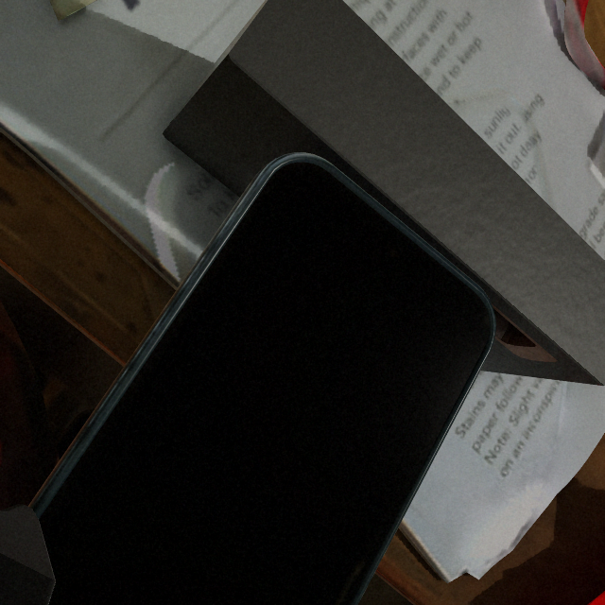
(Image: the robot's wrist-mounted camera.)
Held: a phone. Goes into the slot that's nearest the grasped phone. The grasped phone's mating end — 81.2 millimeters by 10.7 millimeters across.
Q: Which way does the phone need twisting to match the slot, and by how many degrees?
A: Clockwise, 3°
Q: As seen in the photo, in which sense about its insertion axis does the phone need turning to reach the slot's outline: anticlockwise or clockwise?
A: clockwise
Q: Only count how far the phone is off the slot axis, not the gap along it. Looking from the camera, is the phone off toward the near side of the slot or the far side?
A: Near side
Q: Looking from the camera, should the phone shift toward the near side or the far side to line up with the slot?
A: Far side
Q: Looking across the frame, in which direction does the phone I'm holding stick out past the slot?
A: To the left.
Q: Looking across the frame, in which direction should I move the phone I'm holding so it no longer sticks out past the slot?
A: To the right.
